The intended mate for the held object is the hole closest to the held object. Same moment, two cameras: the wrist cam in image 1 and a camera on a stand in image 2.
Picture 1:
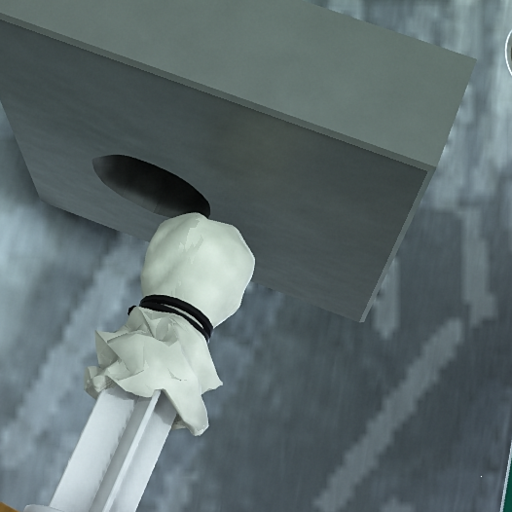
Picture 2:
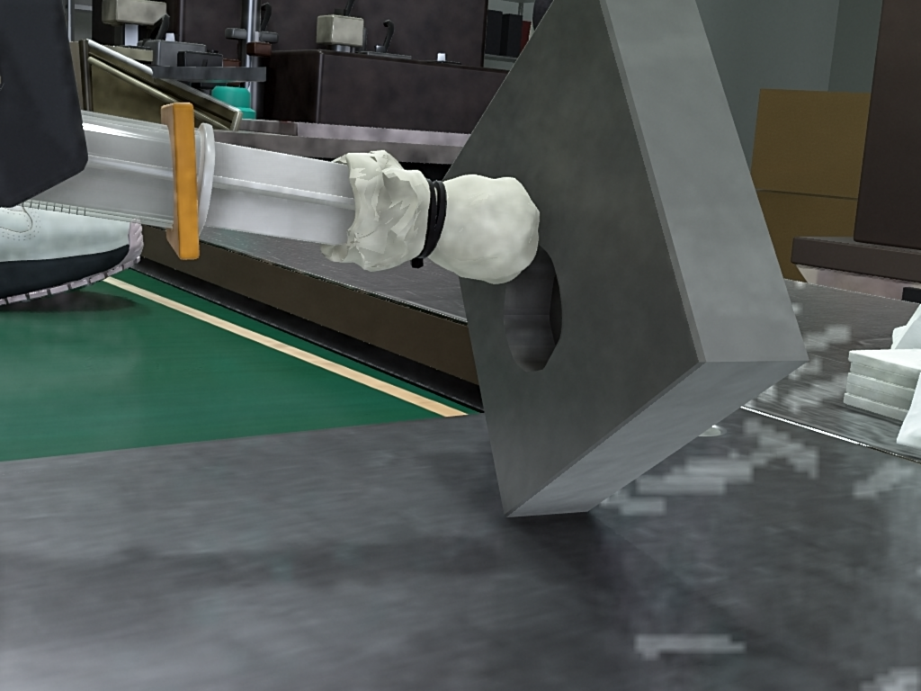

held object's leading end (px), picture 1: x=217, y=229
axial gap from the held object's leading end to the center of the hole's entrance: 5.4 mm
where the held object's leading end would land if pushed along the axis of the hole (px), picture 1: x=228, y=204
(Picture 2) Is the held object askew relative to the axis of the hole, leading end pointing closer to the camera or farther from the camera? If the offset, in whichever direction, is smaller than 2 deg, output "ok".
closer
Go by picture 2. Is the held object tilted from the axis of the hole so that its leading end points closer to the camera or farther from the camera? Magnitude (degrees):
closer, 3 deg
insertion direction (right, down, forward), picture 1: [0.38, -0.88, 0.28]
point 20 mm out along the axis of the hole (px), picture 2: x=434, y=309
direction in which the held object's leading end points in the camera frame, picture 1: [0.37, -0.84, 0.40]
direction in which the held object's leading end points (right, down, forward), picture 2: [0.93, 0.11, 0.34]
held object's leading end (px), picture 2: x=531, y=237
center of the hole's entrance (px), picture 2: x=531, y=309
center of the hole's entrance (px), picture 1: x=152, y=189
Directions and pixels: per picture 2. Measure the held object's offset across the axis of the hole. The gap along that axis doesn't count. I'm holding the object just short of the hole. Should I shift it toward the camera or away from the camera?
I should shift it away from the camera.
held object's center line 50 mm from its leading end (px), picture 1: x=106, y=480
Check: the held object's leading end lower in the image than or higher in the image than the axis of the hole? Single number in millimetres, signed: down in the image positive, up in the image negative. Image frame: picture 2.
-13.4
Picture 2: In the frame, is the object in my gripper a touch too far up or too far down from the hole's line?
up
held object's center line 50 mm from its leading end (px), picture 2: x=256, y=192
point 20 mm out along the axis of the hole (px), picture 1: x=110, y=282
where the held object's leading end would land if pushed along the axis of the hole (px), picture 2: x=558, y=238
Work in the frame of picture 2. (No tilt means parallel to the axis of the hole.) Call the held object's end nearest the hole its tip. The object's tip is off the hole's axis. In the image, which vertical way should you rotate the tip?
Up
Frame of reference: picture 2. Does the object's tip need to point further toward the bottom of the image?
No
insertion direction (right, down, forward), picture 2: [0.92, -0.01, 0.39]
